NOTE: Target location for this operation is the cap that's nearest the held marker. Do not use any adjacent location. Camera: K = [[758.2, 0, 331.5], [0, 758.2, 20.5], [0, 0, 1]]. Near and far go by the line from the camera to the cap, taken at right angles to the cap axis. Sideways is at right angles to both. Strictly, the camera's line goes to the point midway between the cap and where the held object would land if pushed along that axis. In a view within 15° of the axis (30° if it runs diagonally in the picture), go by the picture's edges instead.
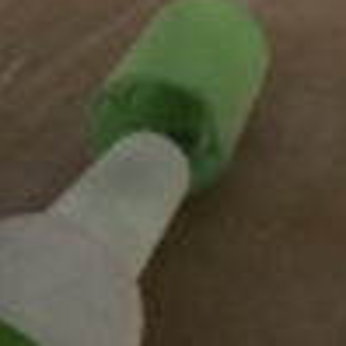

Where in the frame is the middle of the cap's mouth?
(156, 139)
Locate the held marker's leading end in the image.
(184, 135)
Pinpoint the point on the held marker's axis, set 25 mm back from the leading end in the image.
(68, 292)
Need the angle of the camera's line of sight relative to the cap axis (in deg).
33 degrees
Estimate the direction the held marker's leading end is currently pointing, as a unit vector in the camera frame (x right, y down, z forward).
[0.16, -0.31, 0.94]
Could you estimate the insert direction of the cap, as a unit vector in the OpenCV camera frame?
[0.07, -0.34, 0.94]
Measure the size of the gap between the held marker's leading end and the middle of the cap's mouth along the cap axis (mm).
1.7 mm
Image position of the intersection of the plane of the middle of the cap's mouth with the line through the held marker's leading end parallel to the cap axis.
(188, 128)
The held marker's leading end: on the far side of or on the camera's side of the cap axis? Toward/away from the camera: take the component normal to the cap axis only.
Camera's side
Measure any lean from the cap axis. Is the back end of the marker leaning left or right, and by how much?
Left, 5°
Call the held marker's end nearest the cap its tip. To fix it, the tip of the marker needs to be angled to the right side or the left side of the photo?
It needs to be angled to the left side.
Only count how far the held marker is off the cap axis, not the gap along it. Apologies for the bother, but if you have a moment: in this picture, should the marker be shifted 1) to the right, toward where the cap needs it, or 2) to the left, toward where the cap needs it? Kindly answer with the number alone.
2
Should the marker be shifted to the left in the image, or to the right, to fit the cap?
It should be shifted to the left.
